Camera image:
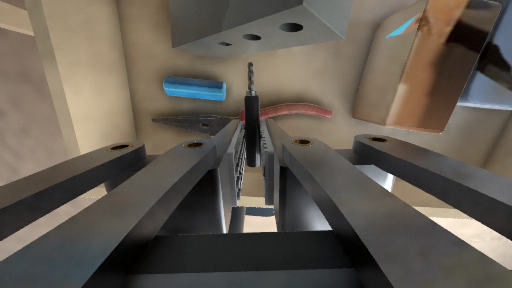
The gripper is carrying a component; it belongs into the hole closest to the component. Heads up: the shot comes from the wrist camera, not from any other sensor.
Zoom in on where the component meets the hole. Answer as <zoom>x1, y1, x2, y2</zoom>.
<zoom>210, 10, 320, 120</zoom>
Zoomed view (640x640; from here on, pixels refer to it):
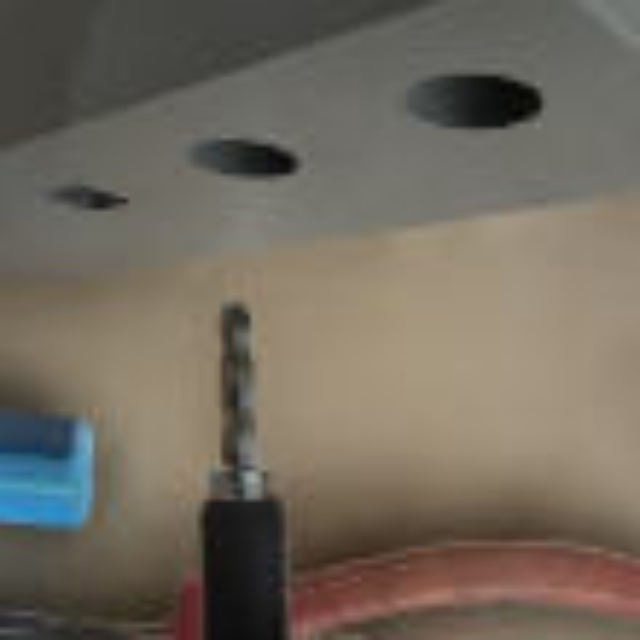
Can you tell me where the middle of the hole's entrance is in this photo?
(242, 159)
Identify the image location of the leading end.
(234, 303)
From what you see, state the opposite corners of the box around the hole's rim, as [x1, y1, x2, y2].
[185, 139, 299, 178]
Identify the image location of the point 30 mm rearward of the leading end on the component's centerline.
(245, 626)
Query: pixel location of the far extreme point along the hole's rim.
(241, 177)
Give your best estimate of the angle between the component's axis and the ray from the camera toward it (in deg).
85 deg
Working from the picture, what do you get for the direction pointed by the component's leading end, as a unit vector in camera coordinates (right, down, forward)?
[-0.03, -0.93, -0.37]
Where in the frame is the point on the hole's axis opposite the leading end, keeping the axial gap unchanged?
(234, 291)
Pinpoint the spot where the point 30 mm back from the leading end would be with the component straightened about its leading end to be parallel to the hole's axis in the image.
(213, 629)
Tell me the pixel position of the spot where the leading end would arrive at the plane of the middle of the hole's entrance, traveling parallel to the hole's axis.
(241, 180)
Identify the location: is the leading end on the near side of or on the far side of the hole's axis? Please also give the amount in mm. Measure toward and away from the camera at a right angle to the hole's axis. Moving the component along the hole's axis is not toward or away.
Far side, 5.6 mm
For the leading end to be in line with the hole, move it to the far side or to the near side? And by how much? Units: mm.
Near side, 5.6 mm
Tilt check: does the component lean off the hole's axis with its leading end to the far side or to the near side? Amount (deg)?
Near side, 4 deg
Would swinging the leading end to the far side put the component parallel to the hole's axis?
Yes
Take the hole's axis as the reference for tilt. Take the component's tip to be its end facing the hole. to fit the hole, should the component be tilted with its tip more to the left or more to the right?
right
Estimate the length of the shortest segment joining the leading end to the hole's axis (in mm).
5.6 mm
